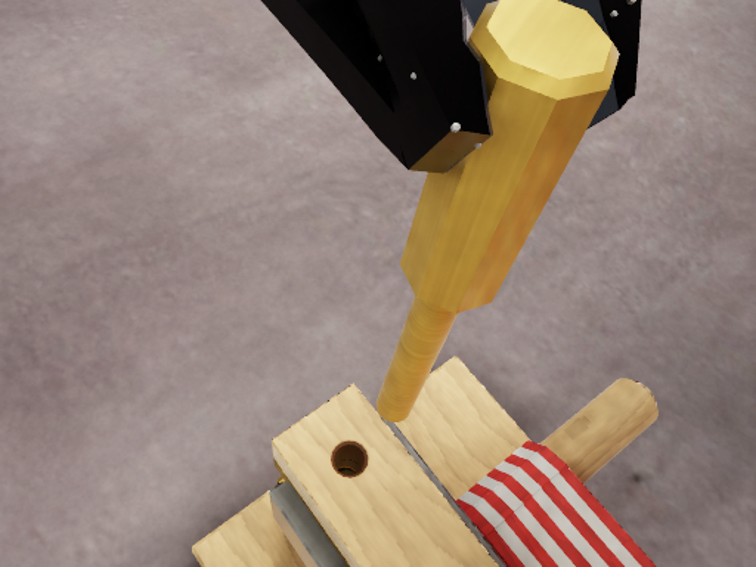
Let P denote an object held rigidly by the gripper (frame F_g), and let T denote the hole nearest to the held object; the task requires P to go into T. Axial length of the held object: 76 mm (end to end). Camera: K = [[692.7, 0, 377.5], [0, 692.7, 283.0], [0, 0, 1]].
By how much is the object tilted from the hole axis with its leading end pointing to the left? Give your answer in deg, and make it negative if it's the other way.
2

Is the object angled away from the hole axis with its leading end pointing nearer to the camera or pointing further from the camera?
nearer

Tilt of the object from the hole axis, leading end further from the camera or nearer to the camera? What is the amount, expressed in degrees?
3° nearer

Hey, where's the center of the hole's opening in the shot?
(349, 458)

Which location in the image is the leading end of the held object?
(392, 408)

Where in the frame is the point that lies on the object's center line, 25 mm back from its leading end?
(421, 339)

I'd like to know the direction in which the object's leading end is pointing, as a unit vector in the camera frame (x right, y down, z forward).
[-0.14, 0.54, 0.83]

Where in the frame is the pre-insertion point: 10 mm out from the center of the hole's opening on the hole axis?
(352, 444)

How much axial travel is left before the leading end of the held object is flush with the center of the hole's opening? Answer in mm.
31.4 mm

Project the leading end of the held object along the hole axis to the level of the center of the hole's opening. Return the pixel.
(376, 459)

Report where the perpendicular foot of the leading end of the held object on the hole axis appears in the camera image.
(359, 407)
